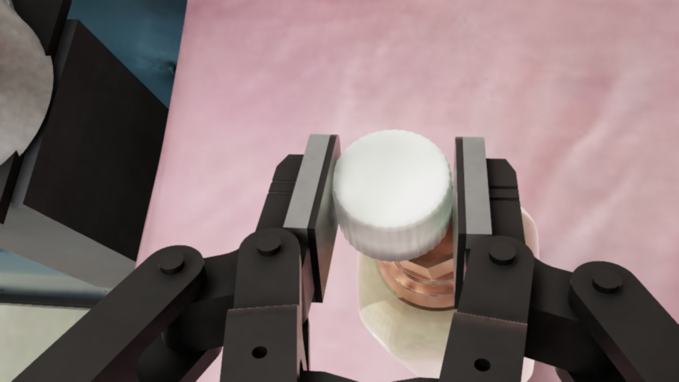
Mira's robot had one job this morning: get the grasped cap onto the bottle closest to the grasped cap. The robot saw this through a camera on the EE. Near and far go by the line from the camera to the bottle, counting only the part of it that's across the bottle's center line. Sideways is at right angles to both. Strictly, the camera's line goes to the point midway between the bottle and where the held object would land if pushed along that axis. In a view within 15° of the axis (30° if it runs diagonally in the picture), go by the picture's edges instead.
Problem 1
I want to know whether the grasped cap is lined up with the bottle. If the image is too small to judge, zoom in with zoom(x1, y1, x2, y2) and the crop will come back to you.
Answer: zoom(300, 60, 520, 280)
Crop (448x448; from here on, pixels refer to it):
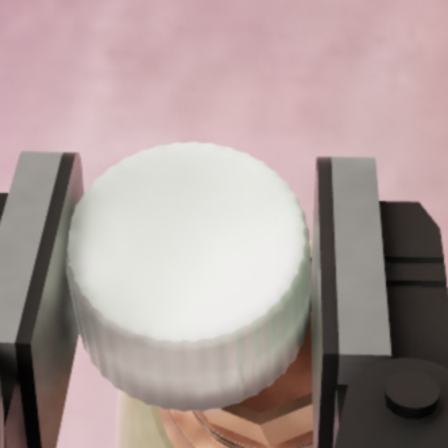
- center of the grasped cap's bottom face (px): [193, 307]
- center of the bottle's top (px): [260, 334]
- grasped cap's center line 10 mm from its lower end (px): [188, 264]
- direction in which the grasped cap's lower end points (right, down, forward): [0.12, 0.53, 0.84]
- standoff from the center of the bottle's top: 10.9 mm
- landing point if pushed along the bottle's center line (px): [206, 333]
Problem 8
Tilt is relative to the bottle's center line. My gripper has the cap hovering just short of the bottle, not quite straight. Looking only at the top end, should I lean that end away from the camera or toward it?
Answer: Toward the camera.
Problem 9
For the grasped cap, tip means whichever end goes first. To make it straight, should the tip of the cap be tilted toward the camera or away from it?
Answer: The tip should be tilted 9° away from the camera.
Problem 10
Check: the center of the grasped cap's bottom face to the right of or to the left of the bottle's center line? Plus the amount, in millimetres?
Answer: left, 6.3 mm
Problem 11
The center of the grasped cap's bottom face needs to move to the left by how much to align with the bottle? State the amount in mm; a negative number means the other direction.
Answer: -6.3
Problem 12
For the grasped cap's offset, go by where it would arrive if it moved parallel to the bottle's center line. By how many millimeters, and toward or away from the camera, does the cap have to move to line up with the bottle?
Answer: 3.1 mm toward the camera.
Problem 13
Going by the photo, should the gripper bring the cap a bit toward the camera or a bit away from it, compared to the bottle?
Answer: A bit toward the camera, 3.1 mm.
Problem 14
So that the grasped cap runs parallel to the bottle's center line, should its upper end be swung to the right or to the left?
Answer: left
